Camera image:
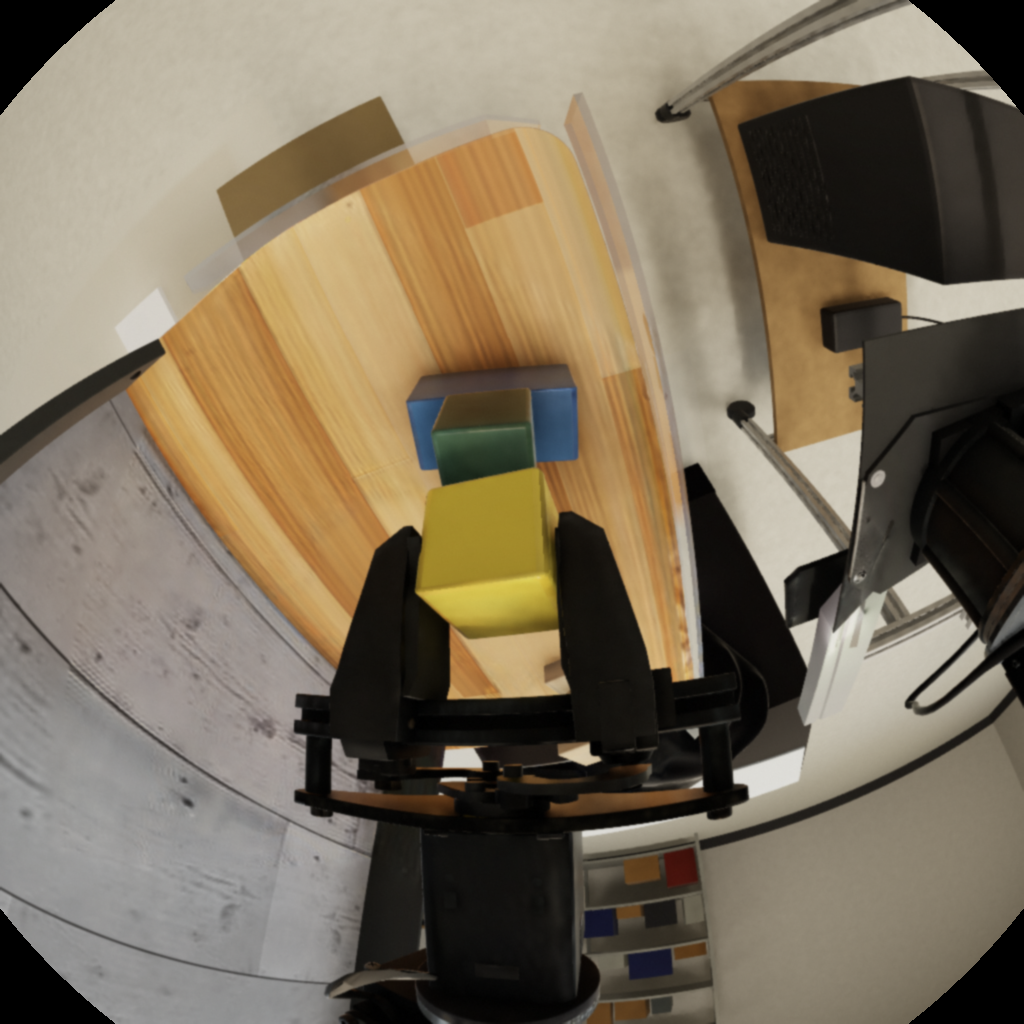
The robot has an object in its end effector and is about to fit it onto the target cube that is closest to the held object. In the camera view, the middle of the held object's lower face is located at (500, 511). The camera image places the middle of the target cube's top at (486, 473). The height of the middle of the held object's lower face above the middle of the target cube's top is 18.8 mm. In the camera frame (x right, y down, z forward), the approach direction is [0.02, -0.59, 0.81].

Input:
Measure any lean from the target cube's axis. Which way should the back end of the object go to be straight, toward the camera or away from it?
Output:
Toward the camera, by 18°.

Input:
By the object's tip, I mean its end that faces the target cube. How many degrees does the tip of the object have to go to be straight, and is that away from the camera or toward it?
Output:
18°, away from the camera

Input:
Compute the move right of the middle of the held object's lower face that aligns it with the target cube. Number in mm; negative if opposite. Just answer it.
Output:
-5.0

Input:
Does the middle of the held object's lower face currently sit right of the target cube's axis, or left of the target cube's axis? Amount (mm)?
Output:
5.0 mm right

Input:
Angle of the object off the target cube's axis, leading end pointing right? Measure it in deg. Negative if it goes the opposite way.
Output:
-4

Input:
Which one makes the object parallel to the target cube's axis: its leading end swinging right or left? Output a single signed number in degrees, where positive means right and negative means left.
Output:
4

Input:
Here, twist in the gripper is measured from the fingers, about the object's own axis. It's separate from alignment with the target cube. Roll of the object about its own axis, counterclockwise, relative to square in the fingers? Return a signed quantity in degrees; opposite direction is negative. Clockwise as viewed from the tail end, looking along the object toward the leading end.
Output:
6

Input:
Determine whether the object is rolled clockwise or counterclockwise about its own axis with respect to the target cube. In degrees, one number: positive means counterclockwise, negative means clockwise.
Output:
11

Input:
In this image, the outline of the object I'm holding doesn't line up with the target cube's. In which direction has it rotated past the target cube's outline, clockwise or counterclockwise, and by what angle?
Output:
Counterclockwise, 11°.

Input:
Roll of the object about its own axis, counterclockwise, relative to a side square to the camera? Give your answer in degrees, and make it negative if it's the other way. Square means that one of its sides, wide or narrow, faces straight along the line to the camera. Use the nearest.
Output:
18
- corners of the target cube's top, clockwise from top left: (429, 431), (530, 422), (538, 511), (447, 517)
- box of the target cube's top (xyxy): [429, 422, 538, 517]
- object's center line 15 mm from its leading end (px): (499, 561)
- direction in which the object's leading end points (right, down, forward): [-0.01, -0.81, 0.59]
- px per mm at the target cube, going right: 3.4
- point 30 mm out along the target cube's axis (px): (477, 536)
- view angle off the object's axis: 54°
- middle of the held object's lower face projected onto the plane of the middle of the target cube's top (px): (502, 474)
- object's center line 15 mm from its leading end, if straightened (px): (497, 548)
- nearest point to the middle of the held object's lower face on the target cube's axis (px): (481, 509)
